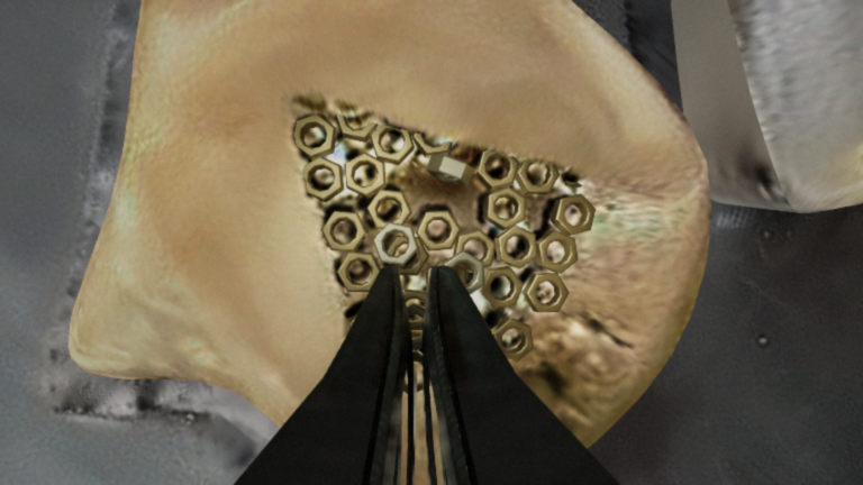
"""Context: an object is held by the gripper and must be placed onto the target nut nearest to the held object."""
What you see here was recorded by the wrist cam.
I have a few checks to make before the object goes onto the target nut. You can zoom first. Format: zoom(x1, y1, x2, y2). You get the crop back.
zoom(370, 260, 490, 380)
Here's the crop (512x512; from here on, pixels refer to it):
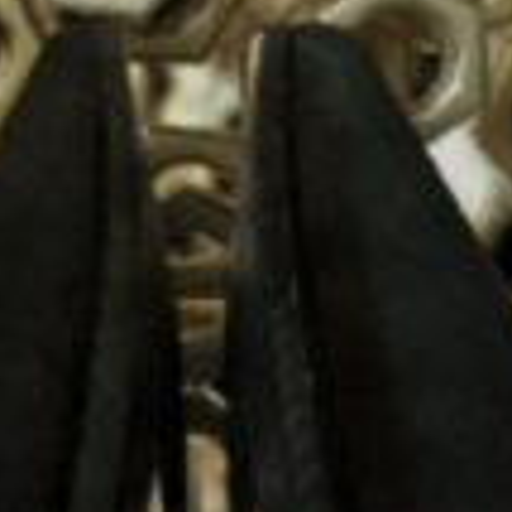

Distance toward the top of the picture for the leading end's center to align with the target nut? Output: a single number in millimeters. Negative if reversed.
2.6

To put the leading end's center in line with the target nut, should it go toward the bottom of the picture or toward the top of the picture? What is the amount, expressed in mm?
up, 2.6 mm

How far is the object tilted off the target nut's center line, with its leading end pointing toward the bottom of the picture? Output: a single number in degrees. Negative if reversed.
0

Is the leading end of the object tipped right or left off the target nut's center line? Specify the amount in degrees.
right, 3°
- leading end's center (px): (190, 277)
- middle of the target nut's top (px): (191, 216)
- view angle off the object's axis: 7°
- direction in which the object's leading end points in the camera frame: [-0.03, 0.03, 1.00]
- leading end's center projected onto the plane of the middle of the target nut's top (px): (188, 272)
